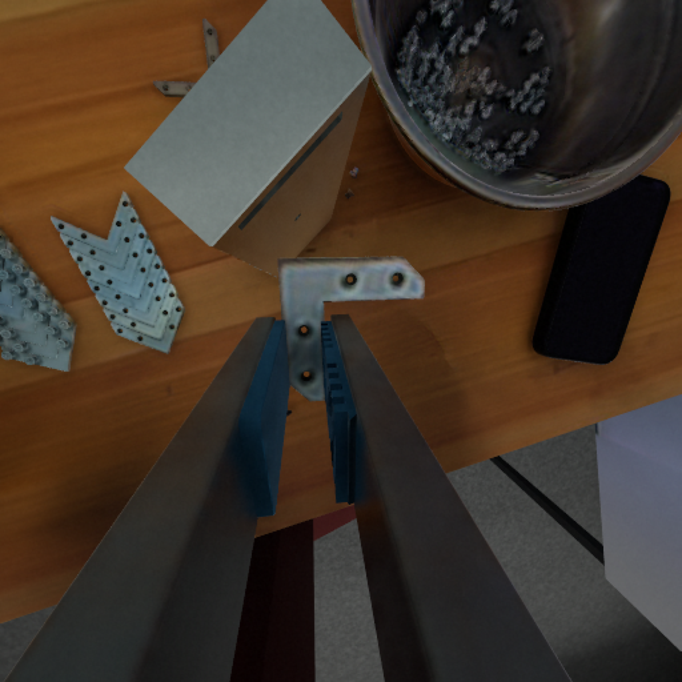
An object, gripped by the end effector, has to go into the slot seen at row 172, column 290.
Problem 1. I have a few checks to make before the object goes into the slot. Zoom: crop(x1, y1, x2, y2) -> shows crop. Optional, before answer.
crop(110, 20, 470, 380)
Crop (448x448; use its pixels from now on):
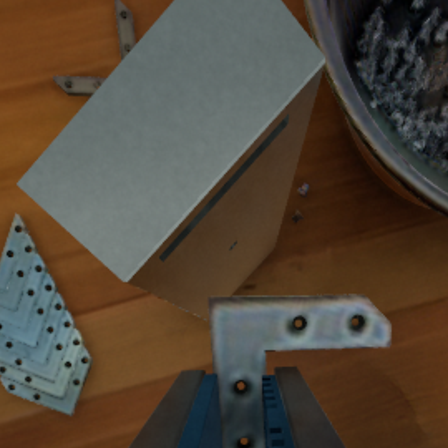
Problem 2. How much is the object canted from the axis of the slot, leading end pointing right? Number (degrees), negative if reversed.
-1
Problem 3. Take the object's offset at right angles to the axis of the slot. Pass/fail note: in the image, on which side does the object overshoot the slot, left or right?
Left
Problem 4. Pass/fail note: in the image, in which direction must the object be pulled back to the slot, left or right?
Right
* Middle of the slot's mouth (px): [223, 190]
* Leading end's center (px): [207, 297]
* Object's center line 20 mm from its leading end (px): [269, 355]
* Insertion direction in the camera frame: [-0.71, -0.67, -0.21]
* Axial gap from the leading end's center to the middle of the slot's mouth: 12.0 mm
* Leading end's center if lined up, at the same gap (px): [263, 232]
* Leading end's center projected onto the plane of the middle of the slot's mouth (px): [168, 258]
